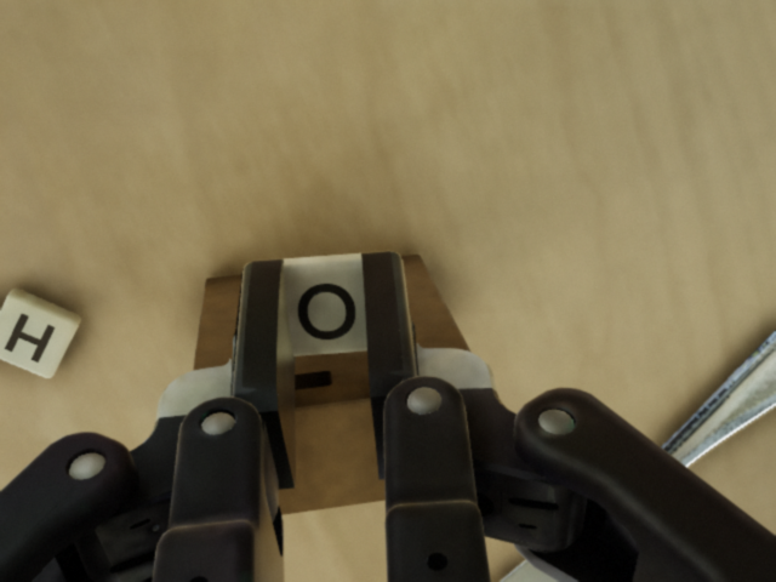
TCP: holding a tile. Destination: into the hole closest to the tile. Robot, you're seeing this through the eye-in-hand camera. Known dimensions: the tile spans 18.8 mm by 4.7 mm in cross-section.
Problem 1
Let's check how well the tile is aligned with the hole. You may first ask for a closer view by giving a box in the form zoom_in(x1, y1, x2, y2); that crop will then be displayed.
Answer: zoom_in(170, 150, 520, 500)
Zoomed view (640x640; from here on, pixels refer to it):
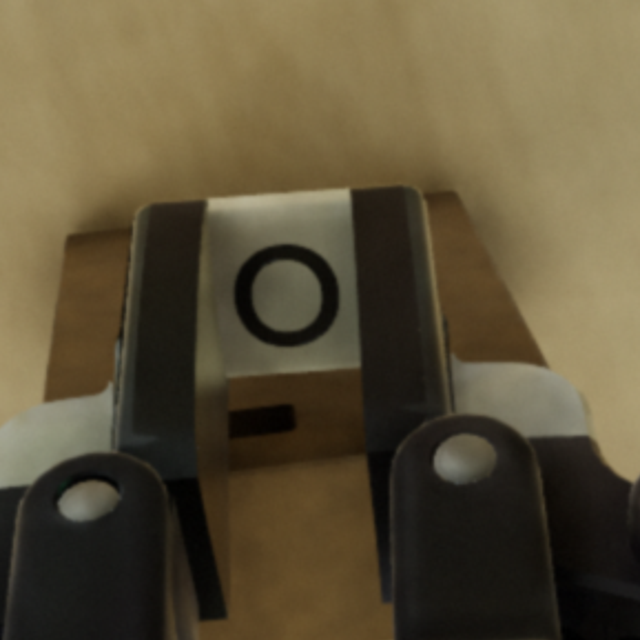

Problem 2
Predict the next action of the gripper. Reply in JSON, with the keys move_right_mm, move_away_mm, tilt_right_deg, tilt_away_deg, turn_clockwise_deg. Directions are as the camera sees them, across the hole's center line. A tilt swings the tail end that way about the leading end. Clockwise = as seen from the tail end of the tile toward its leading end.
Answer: {"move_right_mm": -10.6, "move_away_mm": 2.1, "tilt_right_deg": 0, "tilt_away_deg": -1, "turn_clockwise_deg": -6}

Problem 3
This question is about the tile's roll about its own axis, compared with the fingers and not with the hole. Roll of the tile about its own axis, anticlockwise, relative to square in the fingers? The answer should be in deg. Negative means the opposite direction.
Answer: -1.3
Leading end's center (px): (294, 366)
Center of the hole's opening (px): (201, 428)
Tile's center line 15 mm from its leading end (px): (280, 234)
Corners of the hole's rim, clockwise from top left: (106, 426), (293, 402), (298, 430), (104, 455)
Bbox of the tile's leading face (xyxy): [204, 350, 382, 382]
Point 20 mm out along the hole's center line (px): (179, 257)
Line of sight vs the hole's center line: 63.0 degrees
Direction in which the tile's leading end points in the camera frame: [0.07, 0.93, 0.36]
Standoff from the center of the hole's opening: 7 mm
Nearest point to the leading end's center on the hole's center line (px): (193, 370)
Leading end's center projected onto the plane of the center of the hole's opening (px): (300, 424)
